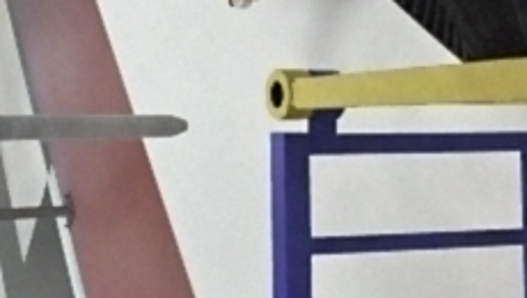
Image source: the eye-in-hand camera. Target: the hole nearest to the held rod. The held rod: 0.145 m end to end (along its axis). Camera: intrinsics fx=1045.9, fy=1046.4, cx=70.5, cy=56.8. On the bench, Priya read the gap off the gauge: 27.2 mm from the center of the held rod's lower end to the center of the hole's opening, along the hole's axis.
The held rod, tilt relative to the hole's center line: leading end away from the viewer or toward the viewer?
away

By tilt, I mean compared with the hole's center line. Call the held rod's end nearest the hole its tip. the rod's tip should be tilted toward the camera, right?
yes
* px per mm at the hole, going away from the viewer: 1.8
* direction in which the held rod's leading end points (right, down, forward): [0.80, 0.03, 0.60]
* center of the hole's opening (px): (276, 94)

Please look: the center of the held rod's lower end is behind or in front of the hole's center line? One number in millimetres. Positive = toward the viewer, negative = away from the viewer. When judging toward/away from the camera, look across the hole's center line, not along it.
0
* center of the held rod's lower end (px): (184, 125)
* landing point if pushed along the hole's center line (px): (277, 125)
